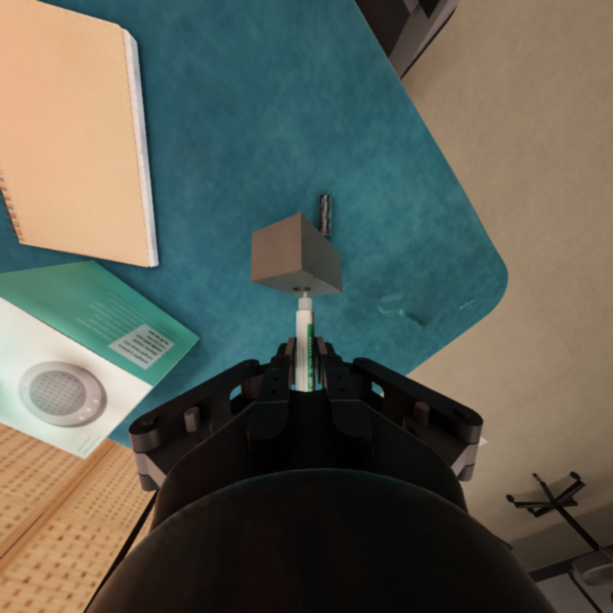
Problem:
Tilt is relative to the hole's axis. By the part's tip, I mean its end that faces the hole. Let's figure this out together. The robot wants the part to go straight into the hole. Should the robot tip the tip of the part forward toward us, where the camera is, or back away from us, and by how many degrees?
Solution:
Forward toward us, 5 degrees.
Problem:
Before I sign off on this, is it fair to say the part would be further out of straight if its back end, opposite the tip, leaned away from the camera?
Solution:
No
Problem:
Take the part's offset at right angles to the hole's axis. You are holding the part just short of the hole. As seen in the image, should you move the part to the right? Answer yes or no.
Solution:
No
